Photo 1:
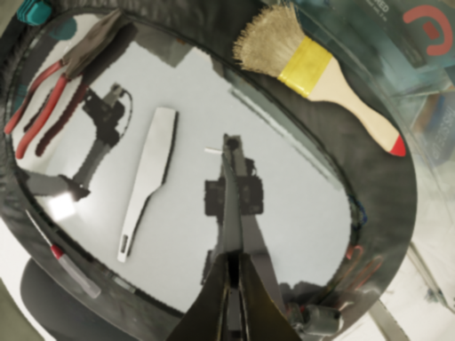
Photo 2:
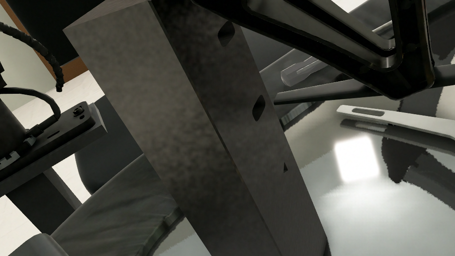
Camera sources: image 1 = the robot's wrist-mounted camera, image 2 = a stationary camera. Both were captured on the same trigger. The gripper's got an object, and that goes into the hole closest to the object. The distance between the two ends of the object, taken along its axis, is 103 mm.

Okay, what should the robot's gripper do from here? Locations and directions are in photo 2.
Move the object 2.5 mm down in the image and 3.4 mm closer to the camera. Then slide it straight in.
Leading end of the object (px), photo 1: [234, 328]
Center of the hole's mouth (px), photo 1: [241, 334]
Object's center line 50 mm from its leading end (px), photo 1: [232, 262]
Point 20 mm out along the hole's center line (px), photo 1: [242, 313]
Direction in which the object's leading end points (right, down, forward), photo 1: [0.03, 0.99, 0.16]
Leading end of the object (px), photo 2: [276, 99]
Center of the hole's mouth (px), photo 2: [259, 107]
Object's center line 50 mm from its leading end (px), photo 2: [414, 79]
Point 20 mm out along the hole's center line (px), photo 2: [306, 101]
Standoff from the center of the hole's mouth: 6.4 mm
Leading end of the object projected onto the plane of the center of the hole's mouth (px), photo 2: [261, 101]
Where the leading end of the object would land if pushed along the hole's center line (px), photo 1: [234, 334]
